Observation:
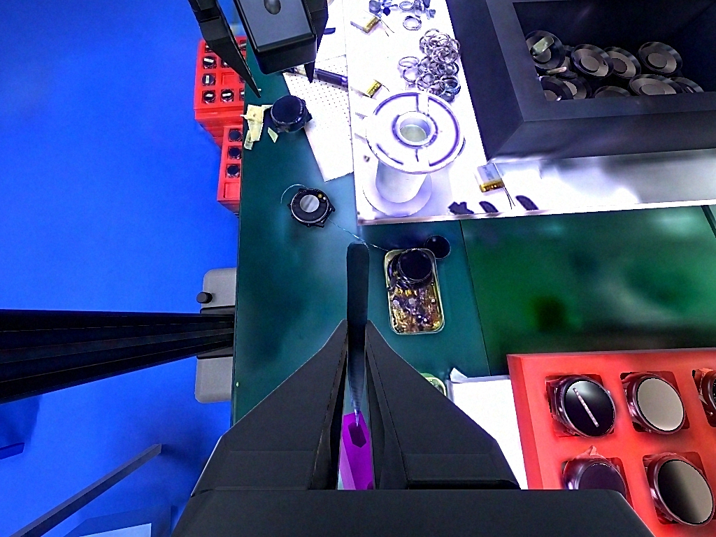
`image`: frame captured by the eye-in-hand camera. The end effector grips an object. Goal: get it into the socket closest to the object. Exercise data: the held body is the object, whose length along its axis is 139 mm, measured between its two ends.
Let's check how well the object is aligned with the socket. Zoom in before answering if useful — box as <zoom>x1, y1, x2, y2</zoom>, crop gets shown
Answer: <zoom>290, 330, 450, 490</zoom>
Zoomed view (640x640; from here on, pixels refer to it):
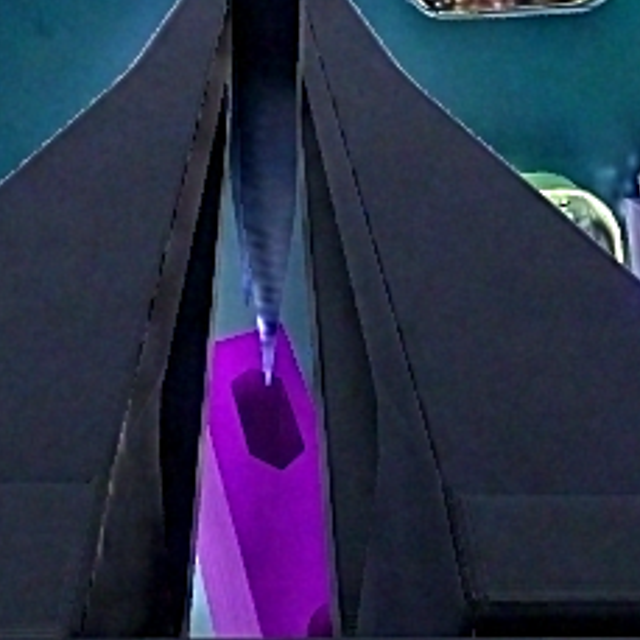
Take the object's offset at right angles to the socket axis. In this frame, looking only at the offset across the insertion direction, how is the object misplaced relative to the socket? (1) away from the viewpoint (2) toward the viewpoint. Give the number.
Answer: 1
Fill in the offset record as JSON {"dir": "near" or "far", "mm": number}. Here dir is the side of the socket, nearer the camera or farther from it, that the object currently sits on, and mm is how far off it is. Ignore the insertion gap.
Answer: {"dir": "far", "mm": 6}
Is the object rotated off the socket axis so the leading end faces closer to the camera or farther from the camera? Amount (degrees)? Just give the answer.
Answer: 15 deg farther
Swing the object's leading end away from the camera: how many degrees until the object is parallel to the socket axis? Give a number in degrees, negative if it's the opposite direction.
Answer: -15
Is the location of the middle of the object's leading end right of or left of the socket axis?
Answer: Left
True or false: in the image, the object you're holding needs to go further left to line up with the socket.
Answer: False
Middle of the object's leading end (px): x=257, y=341
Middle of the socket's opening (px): x=266, y=415
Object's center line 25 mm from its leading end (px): x=258, y=269
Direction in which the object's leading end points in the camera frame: [-0.02, 0.85, 0.53]
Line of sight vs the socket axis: 36 deg
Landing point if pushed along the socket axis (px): x=255, y=382
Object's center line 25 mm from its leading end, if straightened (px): x=261, y=232
